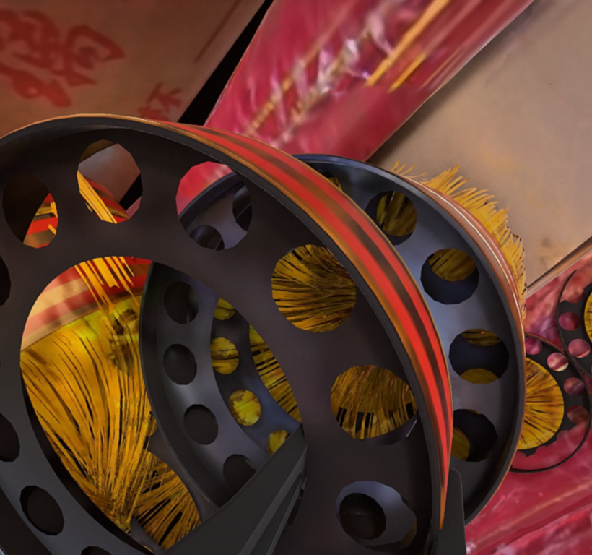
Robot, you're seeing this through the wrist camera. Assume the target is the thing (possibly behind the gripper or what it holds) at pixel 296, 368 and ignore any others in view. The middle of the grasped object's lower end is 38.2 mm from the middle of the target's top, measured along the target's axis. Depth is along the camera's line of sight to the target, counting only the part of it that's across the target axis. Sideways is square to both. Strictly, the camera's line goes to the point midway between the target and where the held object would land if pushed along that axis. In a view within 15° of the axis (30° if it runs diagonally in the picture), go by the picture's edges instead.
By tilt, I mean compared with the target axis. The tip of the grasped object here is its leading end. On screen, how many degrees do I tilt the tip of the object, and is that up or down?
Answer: 8°, down

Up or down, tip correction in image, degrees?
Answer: Down 8°

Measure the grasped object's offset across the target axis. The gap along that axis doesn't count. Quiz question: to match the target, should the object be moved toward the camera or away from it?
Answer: Toward it

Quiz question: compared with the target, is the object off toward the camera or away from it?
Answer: Away from it

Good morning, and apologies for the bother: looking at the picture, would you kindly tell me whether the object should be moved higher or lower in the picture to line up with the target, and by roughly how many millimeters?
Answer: Lower, by 13.1 mm

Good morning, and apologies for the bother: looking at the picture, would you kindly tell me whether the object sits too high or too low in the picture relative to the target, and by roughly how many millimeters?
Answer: Too high, by 13.1 mm

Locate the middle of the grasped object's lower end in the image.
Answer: [194, 387]

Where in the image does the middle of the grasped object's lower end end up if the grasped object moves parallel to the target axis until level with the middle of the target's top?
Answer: [254, 355]
